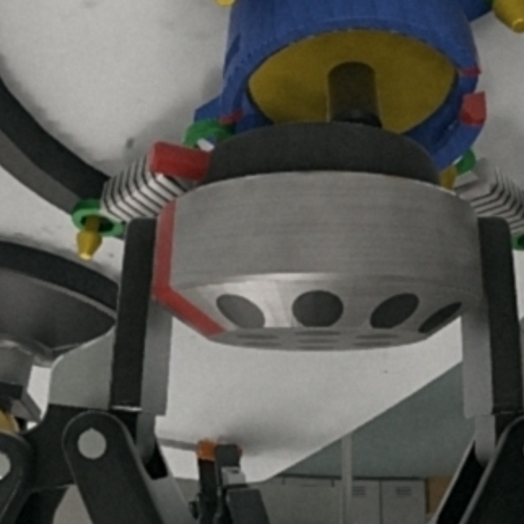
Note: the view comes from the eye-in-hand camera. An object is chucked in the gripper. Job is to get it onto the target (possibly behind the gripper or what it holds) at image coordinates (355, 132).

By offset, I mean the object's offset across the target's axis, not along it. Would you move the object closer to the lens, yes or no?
No
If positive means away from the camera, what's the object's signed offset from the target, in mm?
-2.1 mm
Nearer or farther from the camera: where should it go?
farther
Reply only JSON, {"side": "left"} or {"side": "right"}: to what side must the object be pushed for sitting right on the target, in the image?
{"side": "right"}
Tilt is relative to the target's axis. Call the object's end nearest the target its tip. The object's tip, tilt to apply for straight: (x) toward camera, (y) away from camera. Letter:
y
